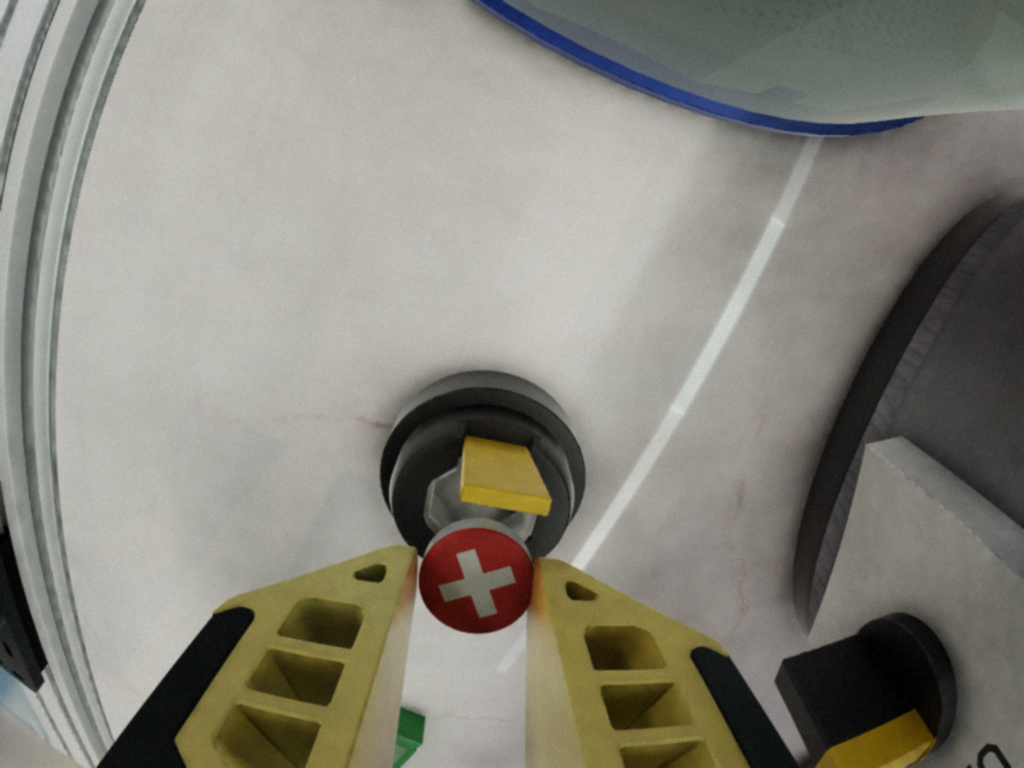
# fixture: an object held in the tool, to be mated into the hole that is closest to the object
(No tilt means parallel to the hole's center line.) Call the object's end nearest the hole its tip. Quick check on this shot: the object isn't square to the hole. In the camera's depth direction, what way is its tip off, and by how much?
Away from the camera, 20°

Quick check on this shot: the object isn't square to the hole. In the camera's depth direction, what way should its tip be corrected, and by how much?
Toward the camera, 20°

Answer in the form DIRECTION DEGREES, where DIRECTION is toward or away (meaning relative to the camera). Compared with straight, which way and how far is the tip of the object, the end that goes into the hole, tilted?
away 20
